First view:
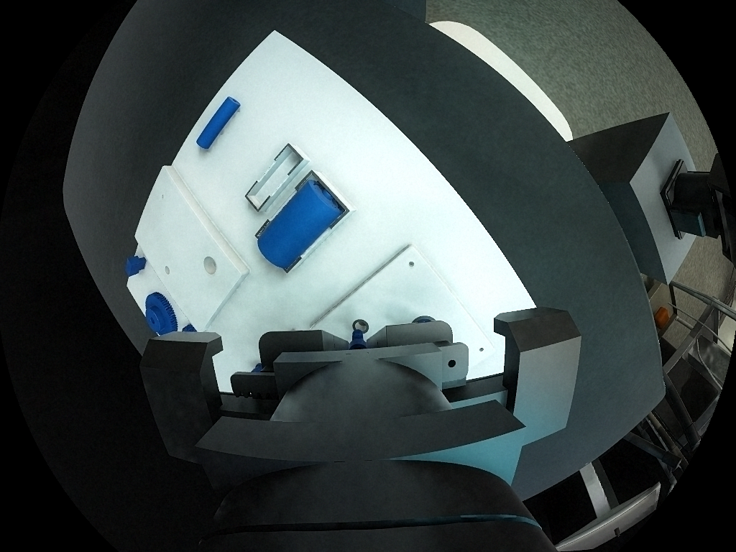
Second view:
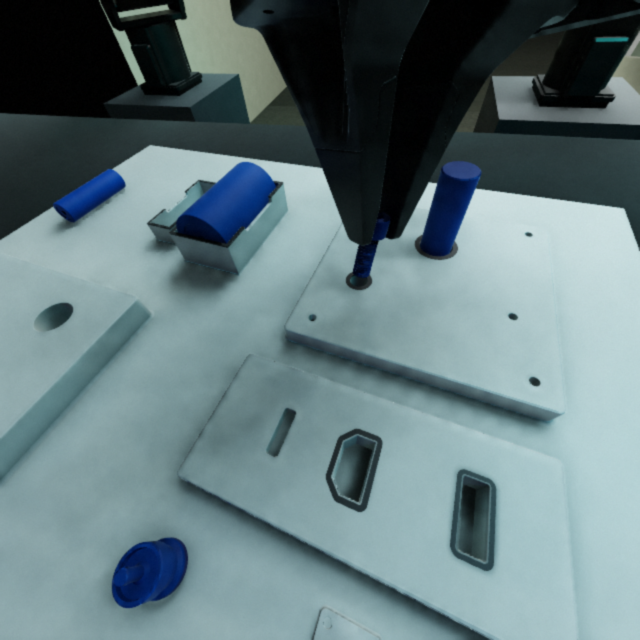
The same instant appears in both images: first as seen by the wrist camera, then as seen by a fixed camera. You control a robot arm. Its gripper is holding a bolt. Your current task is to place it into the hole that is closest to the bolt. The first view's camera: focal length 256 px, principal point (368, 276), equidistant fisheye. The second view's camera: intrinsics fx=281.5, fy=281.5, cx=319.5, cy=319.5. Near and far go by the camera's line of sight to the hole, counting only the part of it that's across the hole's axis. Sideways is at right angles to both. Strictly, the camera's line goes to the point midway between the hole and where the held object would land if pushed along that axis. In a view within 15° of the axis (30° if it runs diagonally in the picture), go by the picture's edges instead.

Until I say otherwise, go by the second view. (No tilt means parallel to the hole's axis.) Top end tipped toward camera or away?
away

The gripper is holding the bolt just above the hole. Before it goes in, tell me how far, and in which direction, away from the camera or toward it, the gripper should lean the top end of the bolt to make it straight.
11 degrees, toward the camera

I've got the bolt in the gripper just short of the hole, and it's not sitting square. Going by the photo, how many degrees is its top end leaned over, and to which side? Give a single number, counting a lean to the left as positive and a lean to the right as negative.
-8°

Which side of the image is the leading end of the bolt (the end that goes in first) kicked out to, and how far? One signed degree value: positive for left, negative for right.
8°

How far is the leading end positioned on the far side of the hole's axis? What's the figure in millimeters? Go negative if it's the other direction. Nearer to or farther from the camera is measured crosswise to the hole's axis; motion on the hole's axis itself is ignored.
-2.7

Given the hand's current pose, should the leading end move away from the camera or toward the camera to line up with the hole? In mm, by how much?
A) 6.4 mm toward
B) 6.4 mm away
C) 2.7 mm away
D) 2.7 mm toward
C

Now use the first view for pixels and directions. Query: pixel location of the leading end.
(357, 334)

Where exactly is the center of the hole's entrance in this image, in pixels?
(360, 326)

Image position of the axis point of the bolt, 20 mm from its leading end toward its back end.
(358, 346)

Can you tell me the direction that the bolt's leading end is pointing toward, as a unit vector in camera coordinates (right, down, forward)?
[-0.05, -0.21, 0.98]

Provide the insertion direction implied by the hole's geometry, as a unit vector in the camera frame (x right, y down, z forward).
[0.17, -0.29, 0.94]

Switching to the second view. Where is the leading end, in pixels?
(360, 273)

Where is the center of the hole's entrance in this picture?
(358, 280)

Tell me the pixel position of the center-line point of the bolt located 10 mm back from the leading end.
(365, 255)

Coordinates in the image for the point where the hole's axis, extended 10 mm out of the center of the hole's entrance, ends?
(359, 265)

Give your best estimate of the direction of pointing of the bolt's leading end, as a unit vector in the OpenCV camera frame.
[-0.11, 0.72, 0.69]

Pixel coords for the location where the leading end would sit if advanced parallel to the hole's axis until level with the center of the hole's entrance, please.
(360, 284)

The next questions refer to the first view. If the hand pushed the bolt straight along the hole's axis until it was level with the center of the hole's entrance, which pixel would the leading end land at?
(359, 329)

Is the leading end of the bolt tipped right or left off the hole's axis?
left
